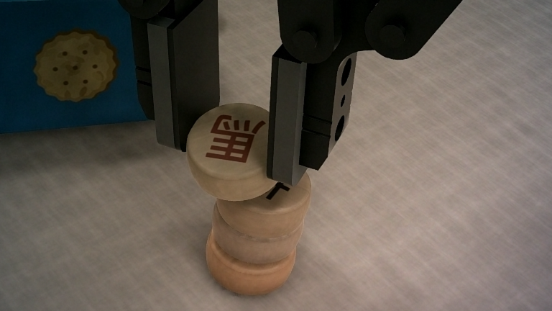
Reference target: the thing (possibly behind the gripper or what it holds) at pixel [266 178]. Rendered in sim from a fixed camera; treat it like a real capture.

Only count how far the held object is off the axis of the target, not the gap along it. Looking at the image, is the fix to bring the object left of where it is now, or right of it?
The fix is to bring it right.
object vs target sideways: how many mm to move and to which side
7.8 mm, right
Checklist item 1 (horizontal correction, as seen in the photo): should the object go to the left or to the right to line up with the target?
Right
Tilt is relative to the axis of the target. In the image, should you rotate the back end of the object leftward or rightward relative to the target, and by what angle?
Rightward, 11°
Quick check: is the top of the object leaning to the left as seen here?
Yes.
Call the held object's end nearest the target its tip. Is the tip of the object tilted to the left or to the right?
The tip is tilted to the right.
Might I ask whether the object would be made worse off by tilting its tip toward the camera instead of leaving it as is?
No
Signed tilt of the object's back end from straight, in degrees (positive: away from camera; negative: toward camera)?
-12°
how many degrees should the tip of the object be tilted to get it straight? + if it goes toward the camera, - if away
+12°
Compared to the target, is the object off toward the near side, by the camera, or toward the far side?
Toward the near side, 2.1 mm.
